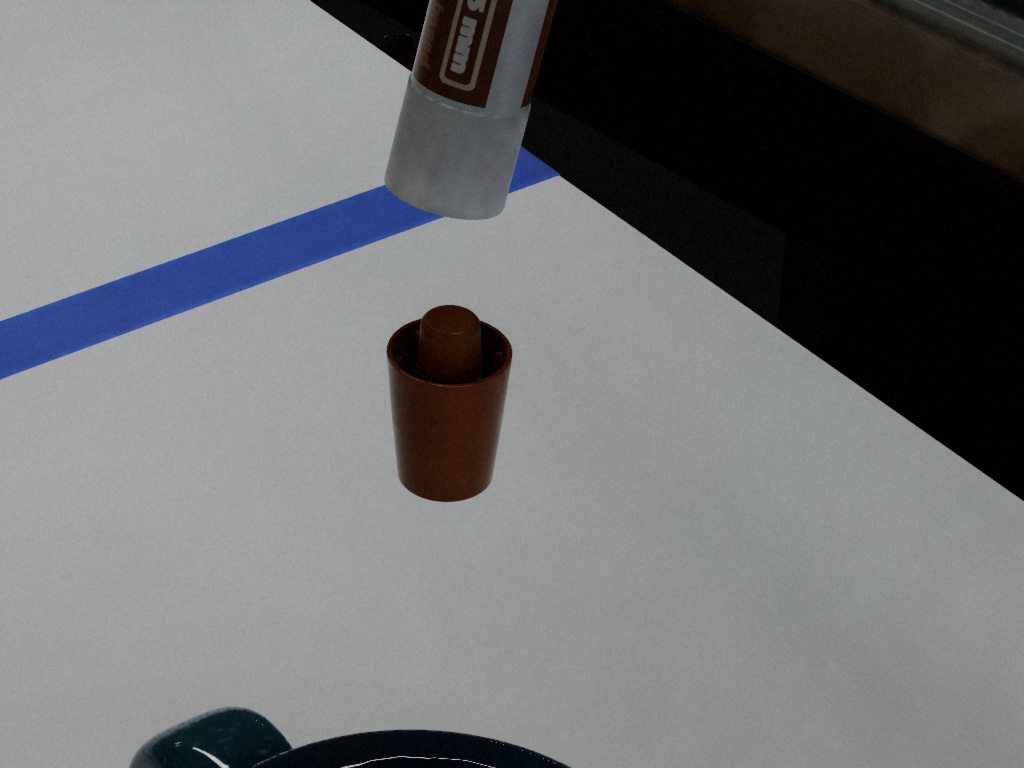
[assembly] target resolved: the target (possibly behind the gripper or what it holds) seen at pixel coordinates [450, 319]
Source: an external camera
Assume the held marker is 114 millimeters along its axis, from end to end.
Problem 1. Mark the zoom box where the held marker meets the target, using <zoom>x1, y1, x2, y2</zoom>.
<zoom>140, 10, 650, 520</zoom>
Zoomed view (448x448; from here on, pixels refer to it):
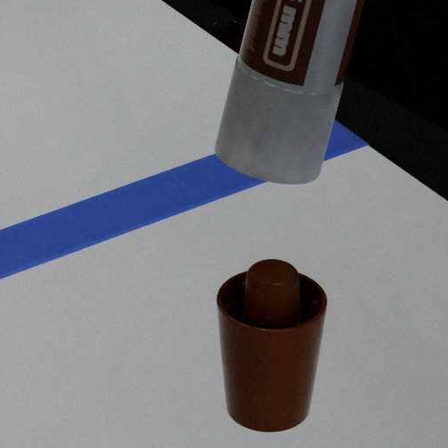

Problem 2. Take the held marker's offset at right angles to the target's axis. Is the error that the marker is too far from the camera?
Yes

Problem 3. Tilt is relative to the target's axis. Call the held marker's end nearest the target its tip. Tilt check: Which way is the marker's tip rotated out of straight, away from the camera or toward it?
The tip is rotated 10.2° toward the camera.

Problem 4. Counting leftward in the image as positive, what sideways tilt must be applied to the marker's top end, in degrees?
11.8°

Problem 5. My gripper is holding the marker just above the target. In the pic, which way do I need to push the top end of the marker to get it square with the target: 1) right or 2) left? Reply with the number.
2

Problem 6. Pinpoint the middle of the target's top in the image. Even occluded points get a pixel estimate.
[272, 271]

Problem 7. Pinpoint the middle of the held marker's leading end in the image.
[266, 161]

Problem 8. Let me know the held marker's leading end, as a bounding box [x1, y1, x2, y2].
[213, 138, 319, 185]

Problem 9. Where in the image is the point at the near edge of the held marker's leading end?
[268, 182]

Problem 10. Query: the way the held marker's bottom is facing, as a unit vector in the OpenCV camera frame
[-0.24, 0.88, 0.41]

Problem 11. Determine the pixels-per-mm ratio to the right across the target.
6.0

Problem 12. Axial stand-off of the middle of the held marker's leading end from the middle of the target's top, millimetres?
20 mm

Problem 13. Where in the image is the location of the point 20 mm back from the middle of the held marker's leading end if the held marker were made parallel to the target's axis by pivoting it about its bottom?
[270, 55]

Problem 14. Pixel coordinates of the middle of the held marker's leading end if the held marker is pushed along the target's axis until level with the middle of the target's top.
[263, 262]
